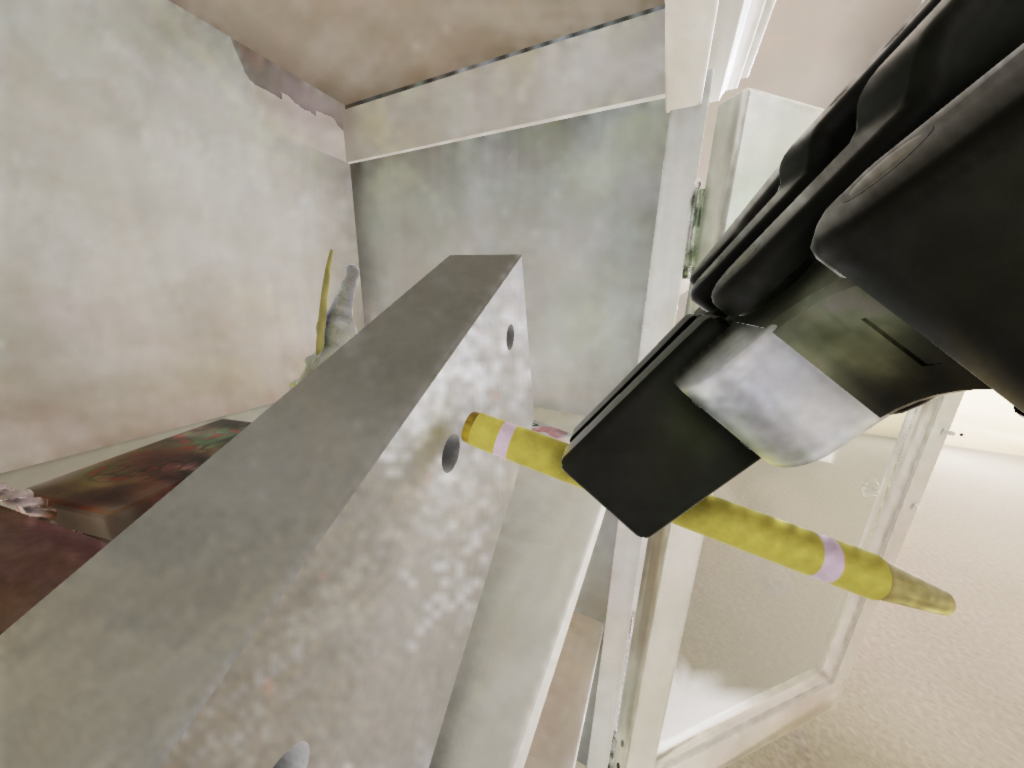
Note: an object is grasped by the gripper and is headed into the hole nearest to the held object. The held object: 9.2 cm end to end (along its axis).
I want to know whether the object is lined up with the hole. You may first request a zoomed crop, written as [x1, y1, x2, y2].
[410, 330, 560, 480]
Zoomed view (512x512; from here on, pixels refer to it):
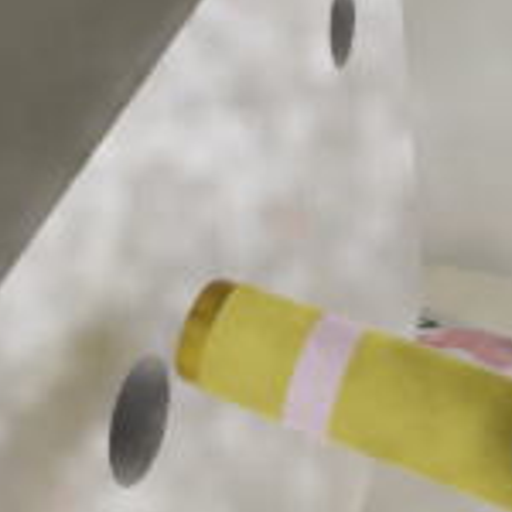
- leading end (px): (197, 327)
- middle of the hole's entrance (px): (140, 420)
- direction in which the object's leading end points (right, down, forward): [-0.93, -0.31, 0.22]
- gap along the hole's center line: 4.4 mm
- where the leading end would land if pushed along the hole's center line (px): (138, 319)

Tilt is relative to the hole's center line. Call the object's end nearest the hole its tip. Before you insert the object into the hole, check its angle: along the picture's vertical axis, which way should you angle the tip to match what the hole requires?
Down

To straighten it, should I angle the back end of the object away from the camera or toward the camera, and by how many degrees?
Toward the camera, 5 degrees

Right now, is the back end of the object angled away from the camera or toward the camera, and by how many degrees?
Away from the camera, 5 degrees

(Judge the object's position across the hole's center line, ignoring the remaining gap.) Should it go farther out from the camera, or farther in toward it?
Farther out from the camera, 3.4 mm.

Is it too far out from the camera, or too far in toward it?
Too far in toward the camera, 3.4 mm.
